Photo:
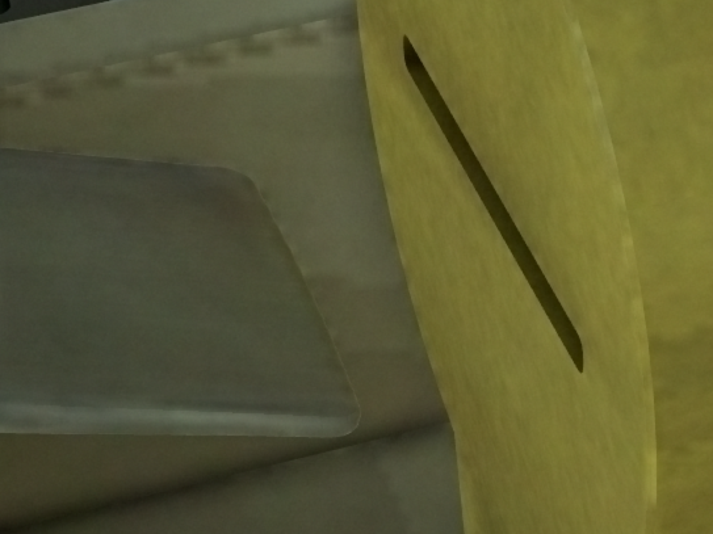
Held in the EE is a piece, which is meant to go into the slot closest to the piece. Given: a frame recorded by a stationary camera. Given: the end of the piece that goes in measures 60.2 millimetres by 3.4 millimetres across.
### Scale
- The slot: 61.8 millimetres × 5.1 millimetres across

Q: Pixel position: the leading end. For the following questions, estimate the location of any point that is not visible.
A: x=310, y=296

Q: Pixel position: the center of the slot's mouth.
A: x=489, y=196

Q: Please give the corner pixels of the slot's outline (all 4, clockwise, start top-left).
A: x=402, y=28, x=583, y=343, x=583, y=379, x=404, y=64

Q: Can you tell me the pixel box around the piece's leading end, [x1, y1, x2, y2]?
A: [256, 175, 370, 430]

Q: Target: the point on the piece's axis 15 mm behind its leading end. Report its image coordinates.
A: x=173, y=290

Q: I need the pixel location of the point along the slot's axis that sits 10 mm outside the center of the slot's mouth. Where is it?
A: x=403, y=215

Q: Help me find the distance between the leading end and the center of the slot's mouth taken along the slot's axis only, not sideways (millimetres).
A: 24.8 mm

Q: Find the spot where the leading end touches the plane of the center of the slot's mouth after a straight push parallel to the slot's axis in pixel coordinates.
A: x=528, y=246

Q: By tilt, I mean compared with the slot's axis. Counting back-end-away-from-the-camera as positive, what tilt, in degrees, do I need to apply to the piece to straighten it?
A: 4 degrees

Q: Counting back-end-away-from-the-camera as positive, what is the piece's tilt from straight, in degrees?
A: -4 degrees

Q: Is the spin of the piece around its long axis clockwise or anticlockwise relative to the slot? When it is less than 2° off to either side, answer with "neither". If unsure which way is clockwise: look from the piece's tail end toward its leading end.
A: Anticlockwise

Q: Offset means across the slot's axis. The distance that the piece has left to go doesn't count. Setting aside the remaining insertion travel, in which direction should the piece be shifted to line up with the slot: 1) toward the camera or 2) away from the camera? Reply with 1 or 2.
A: 2

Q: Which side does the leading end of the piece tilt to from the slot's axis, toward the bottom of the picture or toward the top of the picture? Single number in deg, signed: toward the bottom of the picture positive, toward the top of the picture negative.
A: 15

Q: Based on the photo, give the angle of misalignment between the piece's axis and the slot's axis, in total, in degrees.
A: 15°
